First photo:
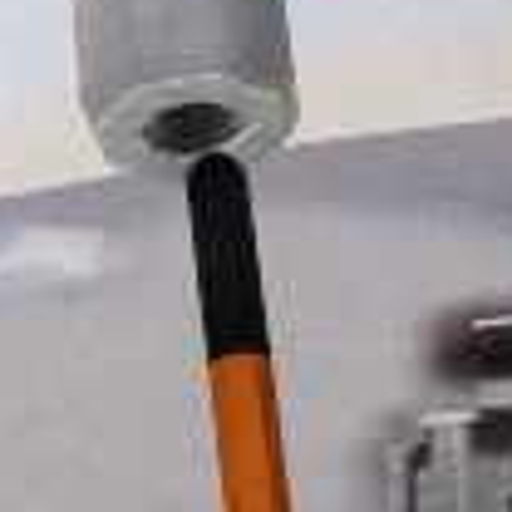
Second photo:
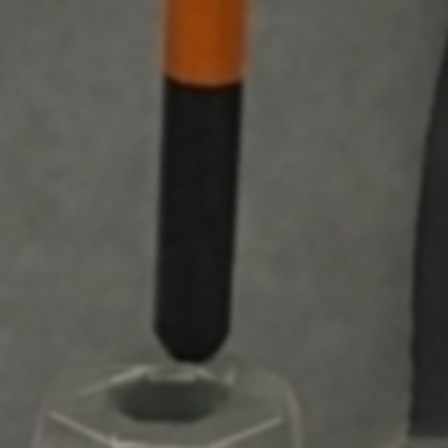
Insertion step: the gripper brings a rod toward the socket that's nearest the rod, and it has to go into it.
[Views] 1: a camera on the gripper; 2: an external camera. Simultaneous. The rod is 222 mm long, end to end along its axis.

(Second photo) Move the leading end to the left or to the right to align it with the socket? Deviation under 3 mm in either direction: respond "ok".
ok
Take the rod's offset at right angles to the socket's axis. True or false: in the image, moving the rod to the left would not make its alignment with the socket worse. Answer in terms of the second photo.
True
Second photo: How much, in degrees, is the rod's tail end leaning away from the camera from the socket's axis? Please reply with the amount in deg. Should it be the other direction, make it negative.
+1
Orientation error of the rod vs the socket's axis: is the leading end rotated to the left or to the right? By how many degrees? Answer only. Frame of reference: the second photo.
Left, 2°
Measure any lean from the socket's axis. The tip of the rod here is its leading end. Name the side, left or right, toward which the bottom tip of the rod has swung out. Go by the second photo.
left
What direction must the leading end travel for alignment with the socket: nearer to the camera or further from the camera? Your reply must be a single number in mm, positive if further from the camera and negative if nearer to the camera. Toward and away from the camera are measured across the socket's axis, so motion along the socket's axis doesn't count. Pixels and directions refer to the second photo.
-2
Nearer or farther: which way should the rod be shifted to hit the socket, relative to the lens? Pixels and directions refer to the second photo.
Nearer
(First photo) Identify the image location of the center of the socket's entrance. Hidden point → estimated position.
(194,132)
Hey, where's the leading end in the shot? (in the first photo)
(213,160)
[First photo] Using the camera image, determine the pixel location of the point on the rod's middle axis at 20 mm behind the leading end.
(232,306)
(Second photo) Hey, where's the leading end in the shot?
(191,357)
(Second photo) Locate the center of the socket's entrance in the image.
(168,394)
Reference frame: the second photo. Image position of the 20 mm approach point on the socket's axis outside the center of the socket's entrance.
(168,191)
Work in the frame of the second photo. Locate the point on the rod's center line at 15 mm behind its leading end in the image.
(198,204)
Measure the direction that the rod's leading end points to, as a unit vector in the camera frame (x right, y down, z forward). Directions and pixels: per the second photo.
[-0.06, 0.90, 0.43]
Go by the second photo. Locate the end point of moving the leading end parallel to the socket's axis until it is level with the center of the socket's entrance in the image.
(191,387)
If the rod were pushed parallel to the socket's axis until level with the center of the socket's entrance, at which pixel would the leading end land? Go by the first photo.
(211,139)
